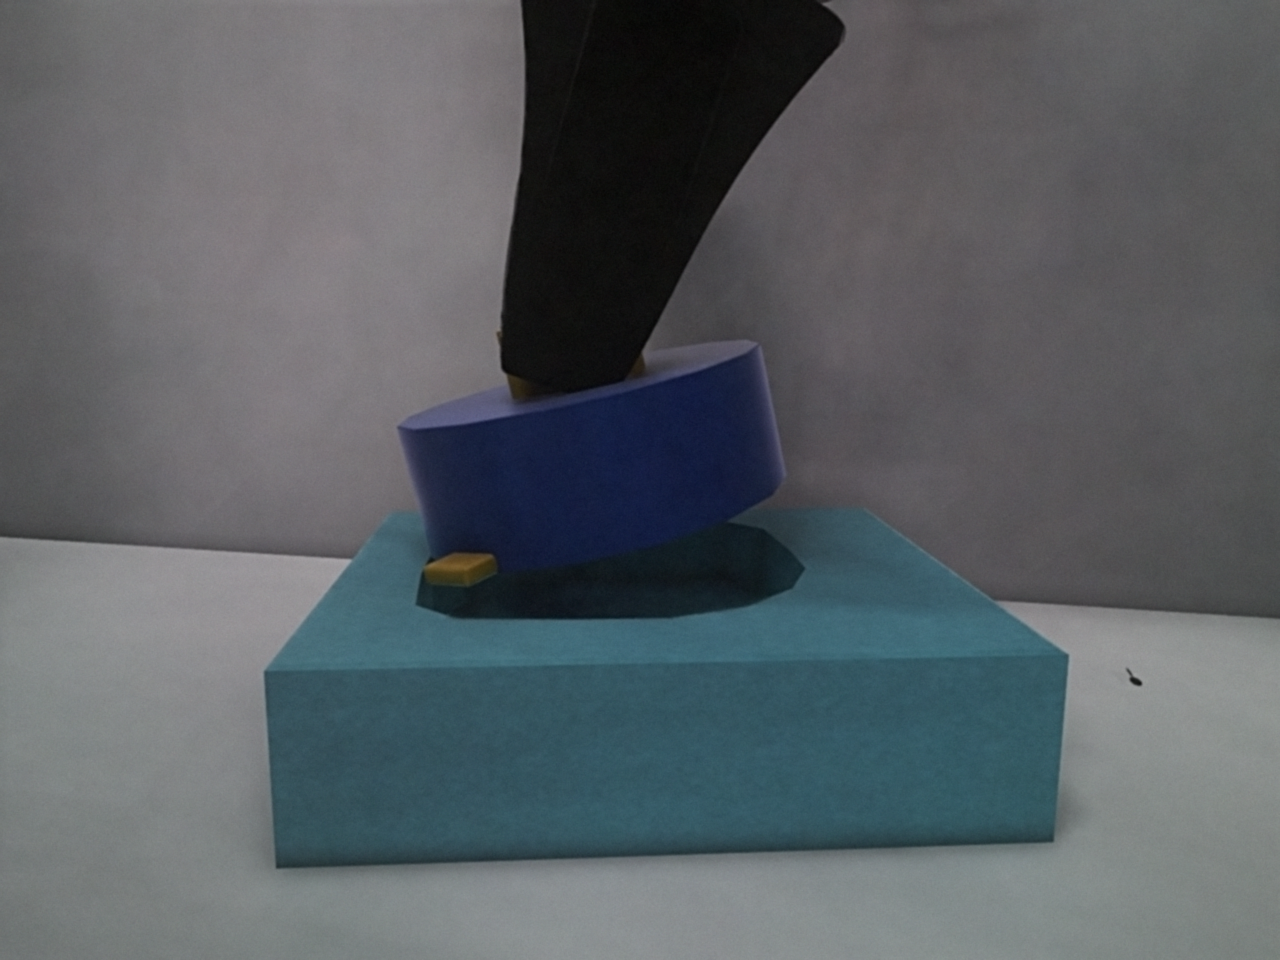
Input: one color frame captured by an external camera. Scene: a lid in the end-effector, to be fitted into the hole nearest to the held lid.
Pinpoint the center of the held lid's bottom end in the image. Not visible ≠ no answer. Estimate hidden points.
[608, 510]
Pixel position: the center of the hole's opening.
[614, 561]
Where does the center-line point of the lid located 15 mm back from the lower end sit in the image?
[592, 437]
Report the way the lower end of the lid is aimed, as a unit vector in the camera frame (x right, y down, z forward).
[0.22, 0.96, 0.20]
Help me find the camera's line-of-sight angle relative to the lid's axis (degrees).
77.5
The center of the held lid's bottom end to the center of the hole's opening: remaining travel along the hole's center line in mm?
8.4 mm
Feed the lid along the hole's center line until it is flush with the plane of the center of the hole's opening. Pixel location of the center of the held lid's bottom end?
[608, 550]
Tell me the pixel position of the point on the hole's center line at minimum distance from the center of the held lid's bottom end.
[614, 519]
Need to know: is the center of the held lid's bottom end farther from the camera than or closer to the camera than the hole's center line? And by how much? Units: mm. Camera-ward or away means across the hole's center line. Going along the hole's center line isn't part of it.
8.3 mm farther
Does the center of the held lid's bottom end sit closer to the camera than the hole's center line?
No
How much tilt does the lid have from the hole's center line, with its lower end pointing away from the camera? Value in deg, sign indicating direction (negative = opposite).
1.0
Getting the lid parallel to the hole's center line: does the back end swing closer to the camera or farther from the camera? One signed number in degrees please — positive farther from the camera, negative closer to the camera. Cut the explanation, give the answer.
1.0
